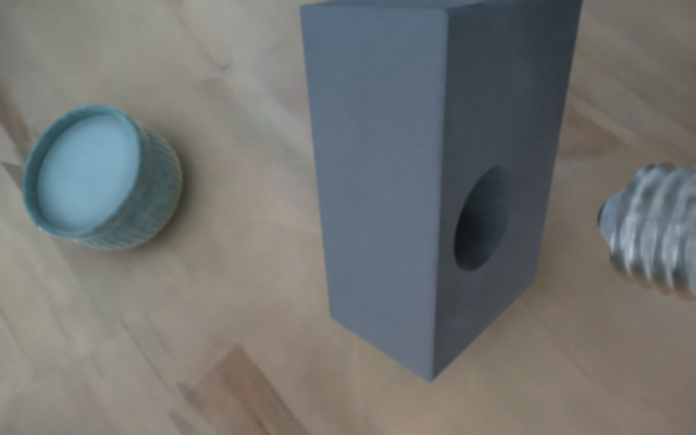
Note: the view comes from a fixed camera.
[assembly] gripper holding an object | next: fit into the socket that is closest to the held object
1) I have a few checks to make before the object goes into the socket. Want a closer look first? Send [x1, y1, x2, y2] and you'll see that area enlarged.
[326, 30, 696, 400]
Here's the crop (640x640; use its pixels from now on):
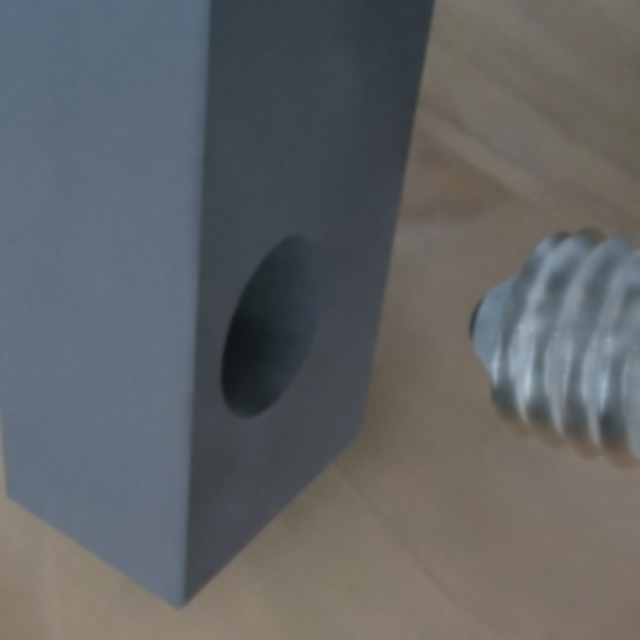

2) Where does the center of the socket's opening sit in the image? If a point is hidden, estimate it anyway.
(276, 328)

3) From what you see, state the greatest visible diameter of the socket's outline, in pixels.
196

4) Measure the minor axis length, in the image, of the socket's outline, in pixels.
83

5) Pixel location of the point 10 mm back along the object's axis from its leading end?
(565, 337)

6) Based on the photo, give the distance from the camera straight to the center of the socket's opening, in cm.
12.2 cm

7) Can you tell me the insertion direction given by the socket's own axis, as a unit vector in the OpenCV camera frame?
[-0.70, -0.31, 0.64]

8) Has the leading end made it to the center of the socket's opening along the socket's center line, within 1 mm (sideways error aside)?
no

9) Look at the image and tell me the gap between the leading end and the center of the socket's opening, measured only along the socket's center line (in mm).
23.7

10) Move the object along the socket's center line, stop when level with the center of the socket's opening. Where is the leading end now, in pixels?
(311, 270)

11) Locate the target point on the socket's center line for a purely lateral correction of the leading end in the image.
(444, 386)

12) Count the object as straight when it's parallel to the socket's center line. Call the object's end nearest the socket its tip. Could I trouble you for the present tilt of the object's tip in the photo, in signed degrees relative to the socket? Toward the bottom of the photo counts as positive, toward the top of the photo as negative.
+5°

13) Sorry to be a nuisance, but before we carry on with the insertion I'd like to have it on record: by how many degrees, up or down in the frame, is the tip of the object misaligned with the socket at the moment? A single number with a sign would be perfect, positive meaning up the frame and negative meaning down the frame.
-5°

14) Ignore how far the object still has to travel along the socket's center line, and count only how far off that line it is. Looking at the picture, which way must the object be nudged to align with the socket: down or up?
Down

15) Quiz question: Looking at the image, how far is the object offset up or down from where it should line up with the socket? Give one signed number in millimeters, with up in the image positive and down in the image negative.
+9.4 mm

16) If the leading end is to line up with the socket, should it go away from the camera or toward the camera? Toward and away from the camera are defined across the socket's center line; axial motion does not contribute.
toward

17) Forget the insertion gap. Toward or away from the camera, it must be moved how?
Toward the camera

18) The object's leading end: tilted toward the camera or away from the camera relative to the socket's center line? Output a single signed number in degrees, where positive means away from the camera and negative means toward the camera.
10
